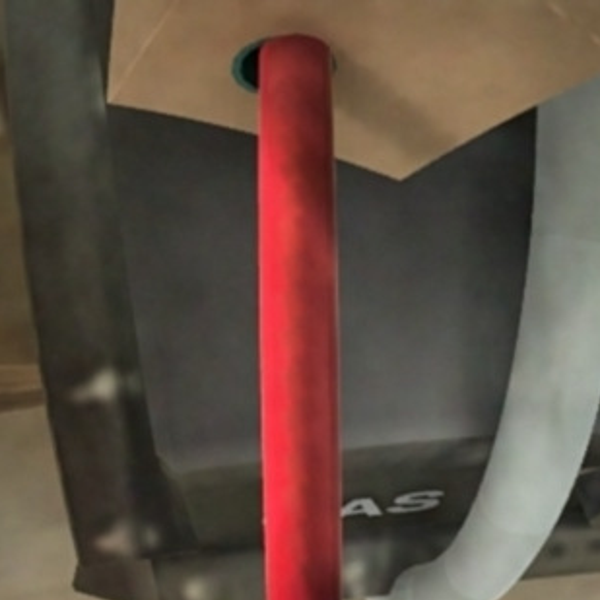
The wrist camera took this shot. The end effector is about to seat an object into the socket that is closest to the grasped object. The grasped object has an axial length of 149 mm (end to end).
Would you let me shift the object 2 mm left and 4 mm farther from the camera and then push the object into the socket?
Not yet. Tilt the object's back end 2.1° right, pivoting on its leading end. Then make that move, and slide it straight in.
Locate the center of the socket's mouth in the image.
[283, 68]
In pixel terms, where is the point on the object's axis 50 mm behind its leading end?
[301, 356]
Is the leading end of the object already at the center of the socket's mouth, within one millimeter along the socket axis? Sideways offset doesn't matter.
Yes
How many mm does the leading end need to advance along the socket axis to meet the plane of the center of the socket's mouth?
1 mm
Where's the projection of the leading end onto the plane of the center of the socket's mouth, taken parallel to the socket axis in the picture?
[295, 52]
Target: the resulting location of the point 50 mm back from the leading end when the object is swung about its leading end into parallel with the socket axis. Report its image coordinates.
[316, 353]
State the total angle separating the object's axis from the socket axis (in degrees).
2.4°
